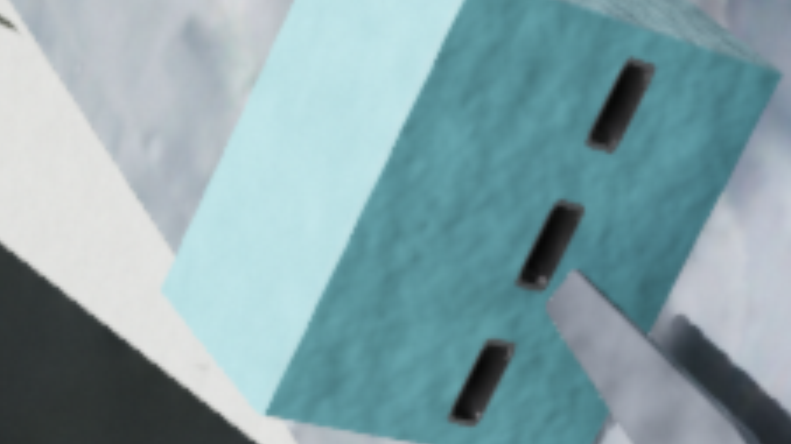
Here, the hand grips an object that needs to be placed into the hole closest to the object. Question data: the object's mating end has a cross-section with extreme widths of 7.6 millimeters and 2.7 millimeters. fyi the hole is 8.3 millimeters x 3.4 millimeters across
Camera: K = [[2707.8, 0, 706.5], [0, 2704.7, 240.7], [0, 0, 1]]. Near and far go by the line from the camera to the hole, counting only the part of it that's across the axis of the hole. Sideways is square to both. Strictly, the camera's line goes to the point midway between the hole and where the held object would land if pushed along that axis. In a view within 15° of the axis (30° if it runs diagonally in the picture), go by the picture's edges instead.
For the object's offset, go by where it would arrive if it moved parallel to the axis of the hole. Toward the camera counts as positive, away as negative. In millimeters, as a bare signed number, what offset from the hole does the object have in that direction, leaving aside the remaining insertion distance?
-2.1

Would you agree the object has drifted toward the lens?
No

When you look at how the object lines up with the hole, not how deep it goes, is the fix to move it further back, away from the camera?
No

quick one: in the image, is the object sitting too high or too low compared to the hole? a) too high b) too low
b

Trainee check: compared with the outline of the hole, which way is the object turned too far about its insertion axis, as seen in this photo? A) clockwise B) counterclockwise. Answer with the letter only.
A

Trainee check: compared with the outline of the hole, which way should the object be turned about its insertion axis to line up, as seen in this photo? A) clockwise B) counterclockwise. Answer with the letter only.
B

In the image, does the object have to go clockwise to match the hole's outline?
No.

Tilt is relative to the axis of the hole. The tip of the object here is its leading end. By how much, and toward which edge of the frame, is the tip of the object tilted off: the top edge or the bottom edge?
4° toward the top edge

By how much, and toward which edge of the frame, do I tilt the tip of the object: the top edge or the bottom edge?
4° toward the bottom edge
